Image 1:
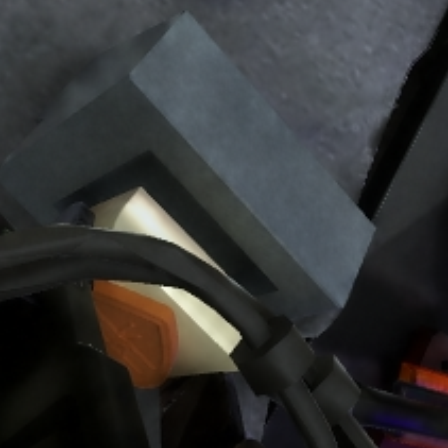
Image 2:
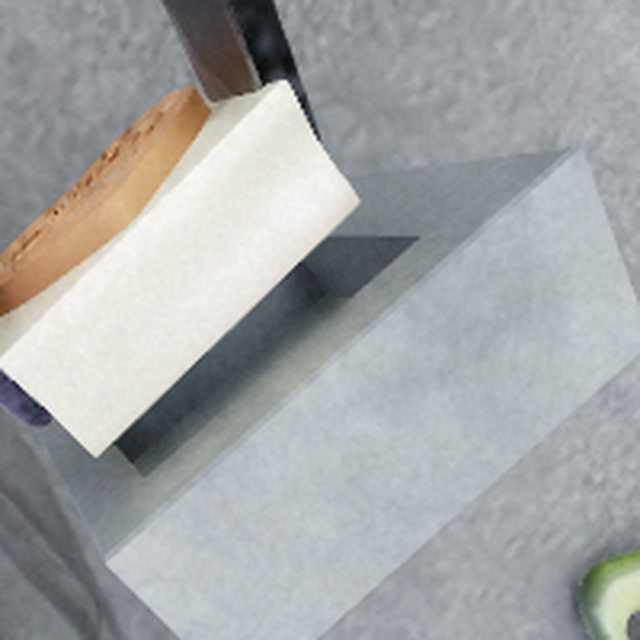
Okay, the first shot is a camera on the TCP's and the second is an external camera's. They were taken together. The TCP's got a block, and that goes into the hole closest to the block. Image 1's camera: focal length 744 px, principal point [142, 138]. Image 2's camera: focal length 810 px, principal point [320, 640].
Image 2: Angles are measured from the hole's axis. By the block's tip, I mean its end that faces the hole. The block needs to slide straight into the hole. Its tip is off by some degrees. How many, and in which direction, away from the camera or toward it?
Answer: 2 degrees, away from the camera.
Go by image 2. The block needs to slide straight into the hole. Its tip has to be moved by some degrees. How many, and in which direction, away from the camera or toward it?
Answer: 2 degrees, toward the camera.
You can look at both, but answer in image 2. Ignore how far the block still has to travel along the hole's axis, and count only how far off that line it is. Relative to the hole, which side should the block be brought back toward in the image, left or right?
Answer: Right
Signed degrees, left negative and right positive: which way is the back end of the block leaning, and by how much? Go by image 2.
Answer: -4°
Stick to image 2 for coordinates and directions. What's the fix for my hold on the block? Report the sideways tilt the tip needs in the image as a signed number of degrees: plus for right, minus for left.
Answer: -4°
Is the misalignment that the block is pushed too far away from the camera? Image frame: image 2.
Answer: Yes
